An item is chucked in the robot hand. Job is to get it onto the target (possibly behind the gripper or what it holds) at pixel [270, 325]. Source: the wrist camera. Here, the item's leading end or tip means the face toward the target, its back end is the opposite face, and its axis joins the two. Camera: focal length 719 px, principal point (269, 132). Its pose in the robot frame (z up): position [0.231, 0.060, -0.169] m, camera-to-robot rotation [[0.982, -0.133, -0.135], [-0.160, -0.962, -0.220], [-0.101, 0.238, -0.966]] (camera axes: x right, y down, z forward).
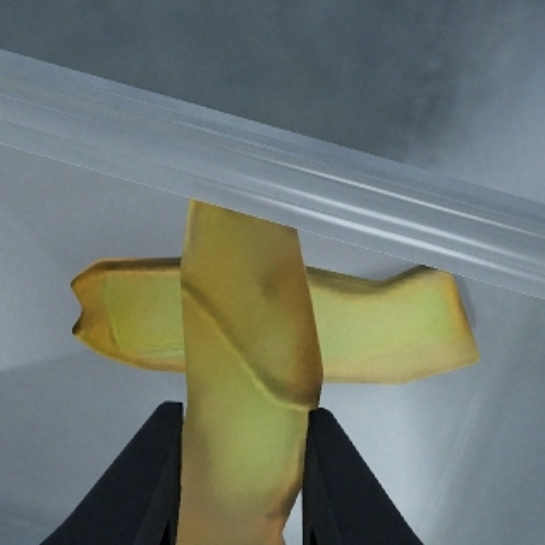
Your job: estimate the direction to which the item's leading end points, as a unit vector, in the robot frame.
[-0.08, 0.14, -0.99]
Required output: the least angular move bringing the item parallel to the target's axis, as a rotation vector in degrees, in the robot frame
[-8, -5, 0]
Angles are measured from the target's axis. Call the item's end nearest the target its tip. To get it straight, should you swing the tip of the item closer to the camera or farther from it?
farther
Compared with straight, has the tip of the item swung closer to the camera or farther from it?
closer
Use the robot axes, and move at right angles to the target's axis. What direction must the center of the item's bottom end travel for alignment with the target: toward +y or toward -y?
-y
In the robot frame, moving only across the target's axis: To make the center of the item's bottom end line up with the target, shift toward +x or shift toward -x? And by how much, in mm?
0 mm
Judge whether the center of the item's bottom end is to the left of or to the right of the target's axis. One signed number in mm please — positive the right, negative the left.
-1
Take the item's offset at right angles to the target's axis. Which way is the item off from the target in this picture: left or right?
left
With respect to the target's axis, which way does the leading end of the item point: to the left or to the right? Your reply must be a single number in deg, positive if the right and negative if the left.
-7.3
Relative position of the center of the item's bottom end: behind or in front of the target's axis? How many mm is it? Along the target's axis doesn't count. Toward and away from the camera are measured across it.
In front, 2 mm
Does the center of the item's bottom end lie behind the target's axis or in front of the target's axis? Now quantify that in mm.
In front, 2 mm
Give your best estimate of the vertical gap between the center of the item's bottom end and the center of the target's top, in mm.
30 mm
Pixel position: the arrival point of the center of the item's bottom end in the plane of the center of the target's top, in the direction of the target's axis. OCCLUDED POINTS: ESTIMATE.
(267, 316)
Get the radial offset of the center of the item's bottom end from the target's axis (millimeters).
2 mm
